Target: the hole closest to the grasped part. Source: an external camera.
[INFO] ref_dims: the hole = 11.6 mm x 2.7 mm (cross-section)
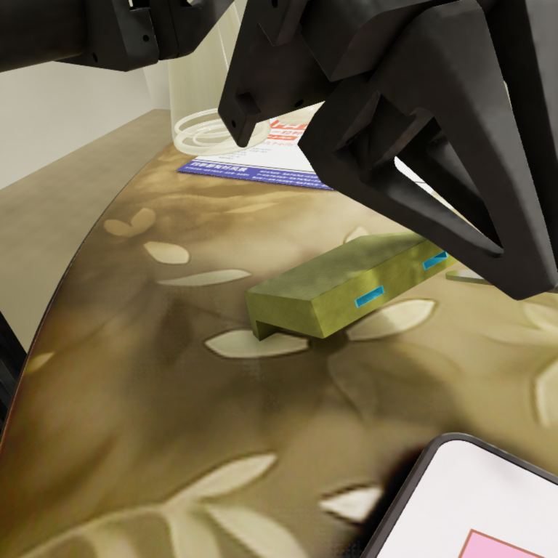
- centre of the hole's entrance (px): (435,259)
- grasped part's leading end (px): (449,273)
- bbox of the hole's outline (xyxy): [423, 250, 446, 269]
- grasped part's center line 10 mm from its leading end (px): (472,276)
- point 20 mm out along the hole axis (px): (480,259)
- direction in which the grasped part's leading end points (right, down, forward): [-0.47, -0.10, 0.88]
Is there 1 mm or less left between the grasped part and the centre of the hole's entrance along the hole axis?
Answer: no
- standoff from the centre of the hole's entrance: 5 mm
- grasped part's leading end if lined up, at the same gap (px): (446,259)
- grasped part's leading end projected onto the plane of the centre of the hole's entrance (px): (438,273)
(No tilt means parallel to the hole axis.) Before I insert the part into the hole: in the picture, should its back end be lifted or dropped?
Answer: Lifted
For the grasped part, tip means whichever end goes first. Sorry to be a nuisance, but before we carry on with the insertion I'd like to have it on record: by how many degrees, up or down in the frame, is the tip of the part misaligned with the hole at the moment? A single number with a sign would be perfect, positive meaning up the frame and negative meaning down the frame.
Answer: +4°
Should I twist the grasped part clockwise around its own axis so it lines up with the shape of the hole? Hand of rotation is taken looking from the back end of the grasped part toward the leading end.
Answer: no
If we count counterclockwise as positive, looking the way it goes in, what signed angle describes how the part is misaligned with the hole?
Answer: -12°
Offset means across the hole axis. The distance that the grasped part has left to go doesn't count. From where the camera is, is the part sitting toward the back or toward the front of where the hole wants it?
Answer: back
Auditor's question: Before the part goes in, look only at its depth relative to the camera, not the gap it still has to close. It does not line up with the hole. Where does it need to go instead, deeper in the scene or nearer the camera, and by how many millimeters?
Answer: Nearer the camera, 2 mm
